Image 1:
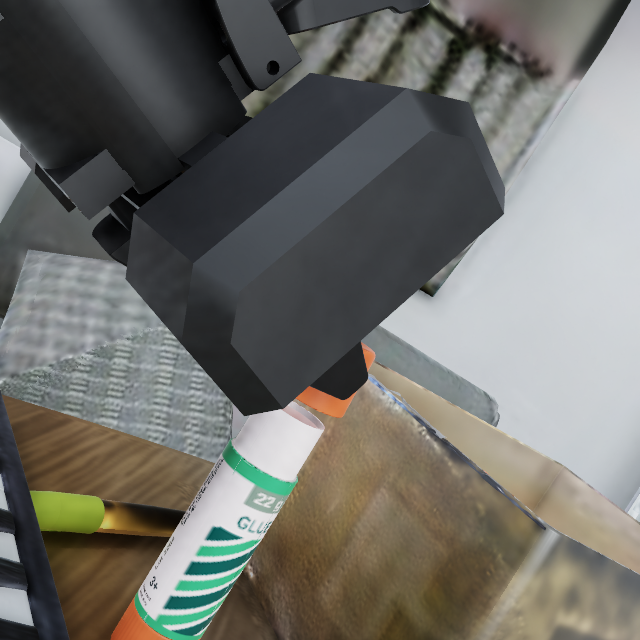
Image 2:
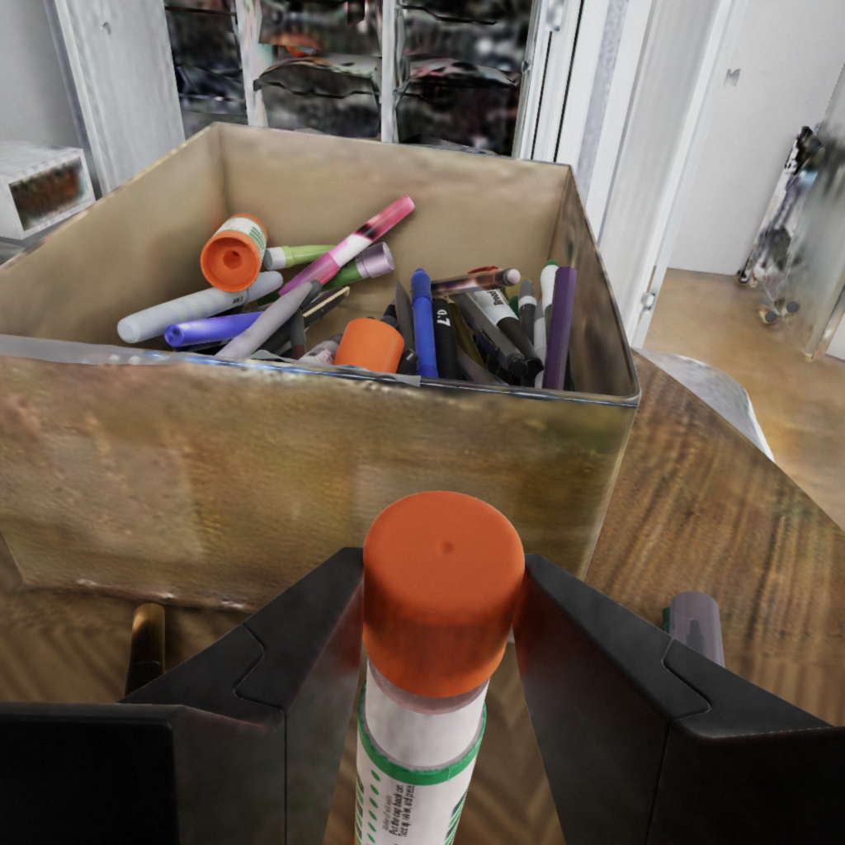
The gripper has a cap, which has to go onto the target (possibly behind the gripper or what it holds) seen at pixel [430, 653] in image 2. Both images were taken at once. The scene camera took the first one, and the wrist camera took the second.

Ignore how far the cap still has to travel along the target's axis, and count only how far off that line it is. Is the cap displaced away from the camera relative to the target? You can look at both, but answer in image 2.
Yes

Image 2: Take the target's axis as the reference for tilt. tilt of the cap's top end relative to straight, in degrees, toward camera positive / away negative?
+2°

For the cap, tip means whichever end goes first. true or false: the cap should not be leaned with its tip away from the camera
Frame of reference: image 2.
true
